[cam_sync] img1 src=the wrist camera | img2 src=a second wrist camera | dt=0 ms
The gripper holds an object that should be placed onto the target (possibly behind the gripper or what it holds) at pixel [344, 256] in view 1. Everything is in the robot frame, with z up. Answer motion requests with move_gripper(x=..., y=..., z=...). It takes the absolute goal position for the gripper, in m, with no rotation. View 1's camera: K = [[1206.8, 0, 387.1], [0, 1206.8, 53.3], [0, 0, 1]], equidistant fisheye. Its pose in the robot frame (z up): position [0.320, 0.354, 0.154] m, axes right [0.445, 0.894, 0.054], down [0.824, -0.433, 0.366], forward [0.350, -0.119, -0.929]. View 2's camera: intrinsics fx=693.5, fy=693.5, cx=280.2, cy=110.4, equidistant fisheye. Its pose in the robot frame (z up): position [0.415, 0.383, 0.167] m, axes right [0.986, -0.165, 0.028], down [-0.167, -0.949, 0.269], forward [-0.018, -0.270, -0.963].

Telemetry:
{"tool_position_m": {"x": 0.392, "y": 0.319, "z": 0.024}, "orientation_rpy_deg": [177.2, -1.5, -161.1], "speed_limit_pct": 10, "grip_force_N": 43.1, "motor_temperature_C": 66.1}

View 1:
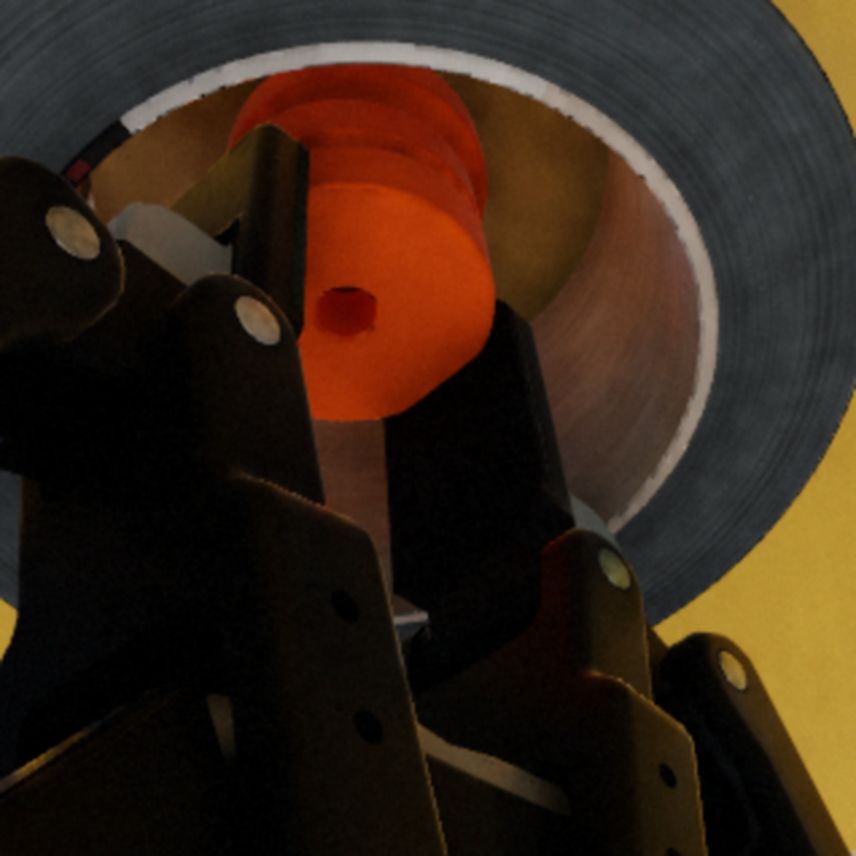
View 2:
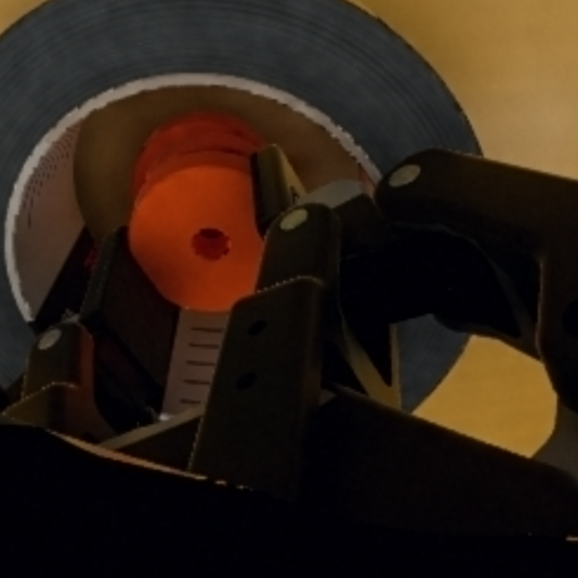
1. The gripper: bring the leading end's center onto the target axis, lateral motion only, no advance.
move_gripper(x=0.392, y=0.319, z=0.024)

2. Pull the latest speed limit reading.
10%
